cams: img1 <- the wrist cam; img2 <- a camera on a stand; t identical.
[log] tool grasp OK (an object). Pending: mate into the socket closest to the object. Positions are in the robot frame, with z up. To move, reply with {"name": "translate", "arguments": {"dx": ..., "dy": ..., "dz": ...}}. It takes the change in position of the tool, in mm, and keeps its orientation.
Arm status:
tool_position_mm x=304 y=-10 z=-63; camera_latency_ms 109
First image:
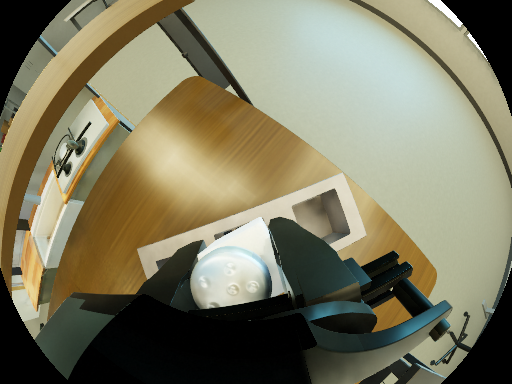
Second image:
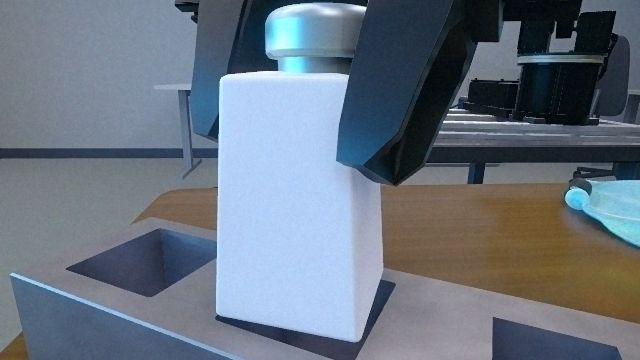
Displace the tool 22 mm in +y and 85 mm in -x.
{"name": "translate", "arguments": {"dx": -85, "dy": 22, "dz": 0}}
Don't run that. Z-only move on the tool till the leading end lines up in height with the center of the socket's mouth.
{"name": "translate", "arguments": {"dx": 0, "dy": 0, "dz": -1}}
